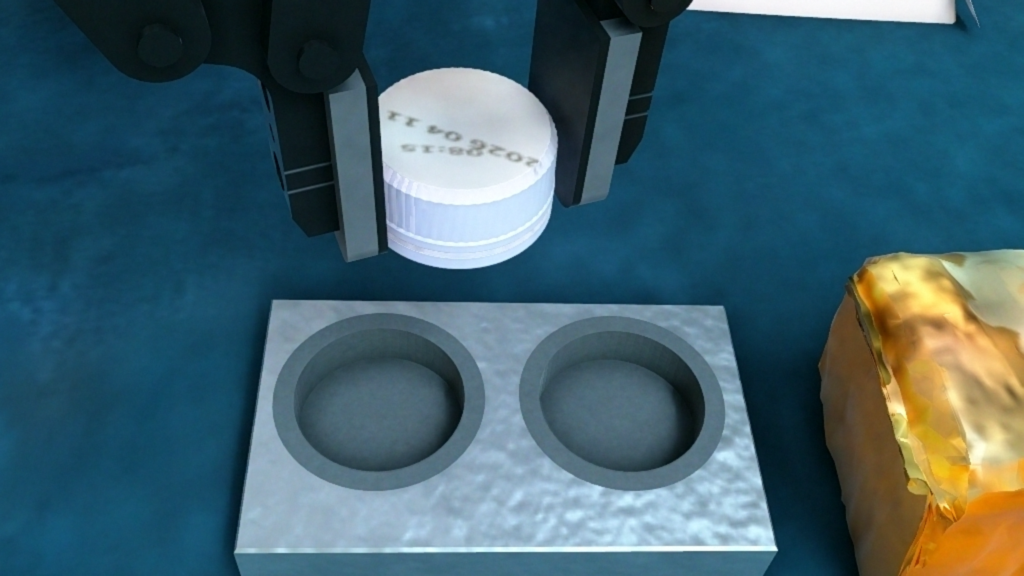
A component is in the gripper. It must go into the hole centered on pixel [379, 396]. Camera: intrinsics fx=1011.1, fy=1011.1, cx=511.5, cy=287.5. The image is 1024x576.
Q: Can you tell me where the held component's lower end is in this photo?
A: (457, 198)
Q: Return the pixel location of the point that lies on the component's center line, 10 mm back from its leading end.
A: (458, 155)
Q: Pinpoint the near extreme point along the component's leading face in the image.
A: (460, 270)
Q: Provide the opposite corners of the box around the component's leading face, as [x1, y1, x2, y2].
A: [362, 134, 551, 270]
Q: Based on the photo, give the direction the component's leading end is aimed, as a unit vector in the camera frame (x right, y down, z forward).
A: [-0.06, 0.64, 0.77]
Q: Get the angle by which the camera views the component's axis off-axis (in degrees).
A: 45
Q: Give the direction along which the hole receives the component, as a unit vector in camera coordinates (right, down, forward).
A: [-0.07, 0.64, 0.77]
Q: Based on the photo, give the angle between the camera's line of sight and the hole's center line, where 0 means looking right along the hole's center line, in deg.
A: 34
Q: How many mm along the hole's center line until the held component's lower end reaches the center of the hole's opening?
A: 43.6 mm
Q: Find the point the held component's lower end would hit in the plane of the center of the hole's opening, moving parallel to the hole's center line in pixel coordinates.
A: (452, 347)
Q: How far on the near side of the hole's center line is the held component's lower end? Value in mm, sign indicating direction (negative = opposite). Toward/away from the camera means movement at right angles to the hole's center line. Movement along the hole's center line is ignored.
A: -11.7
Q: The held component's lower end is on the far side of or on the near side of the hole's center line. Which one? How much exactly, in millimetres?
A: 11.7 mm to the far side
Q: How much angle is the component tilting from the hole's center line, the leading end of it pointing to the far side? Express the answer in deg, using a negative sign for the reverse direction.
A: 0
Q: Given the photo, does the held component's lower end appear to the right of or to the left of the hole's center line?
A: right
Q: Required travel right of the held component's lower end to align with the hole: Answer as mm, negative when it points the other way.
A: -14.7
